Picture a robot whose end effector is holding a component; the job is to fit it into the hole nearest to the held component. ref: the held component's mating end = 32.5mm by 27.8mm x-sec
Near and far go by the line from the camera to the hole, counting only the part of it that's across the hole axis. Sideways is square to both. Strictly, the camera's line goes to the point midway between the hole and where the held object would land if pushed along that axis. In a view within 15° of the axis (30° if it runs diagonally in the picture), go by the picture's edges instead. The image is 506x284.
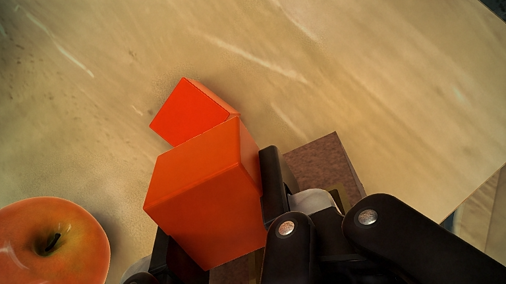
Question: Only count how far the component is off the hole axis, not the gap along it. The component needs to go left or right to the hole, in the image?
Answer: Right
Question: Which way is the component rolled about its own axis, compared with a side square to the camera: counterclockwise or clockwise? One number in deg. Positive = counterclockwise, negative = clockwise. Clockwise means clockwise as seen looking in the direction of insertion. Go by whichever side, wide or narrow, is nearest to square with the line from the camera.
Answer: -24
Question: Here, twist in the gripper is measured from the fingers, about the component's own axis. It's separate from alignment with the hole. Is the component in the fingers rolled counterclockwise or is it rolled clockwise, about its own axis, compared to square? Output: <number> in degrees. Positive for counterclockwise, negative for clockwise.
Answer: +1
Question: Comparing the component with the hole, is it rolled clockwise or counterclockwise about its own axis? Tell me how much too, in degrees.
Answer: 1 deg counterclockwise
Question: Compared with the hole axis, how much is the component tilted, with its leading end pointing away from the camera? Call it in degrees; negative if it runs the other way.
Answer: -1
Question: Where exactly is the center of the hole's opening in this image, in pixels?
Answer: (299, 235)
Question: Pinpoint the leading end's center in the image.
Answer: (244, 225)
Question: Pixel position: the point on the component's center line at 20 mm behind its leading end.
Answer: (214, 186)
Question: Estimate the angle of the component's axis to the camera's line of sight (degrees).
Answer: 52
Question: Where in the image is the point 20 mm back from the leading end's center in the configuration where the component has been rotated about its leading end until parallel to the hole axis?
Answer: (215, 186)
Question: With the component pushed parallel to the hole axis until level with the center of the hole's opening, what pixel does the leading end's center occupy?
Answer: (267, 255)
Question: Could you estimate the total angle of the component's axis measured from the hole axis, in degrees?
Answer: 1
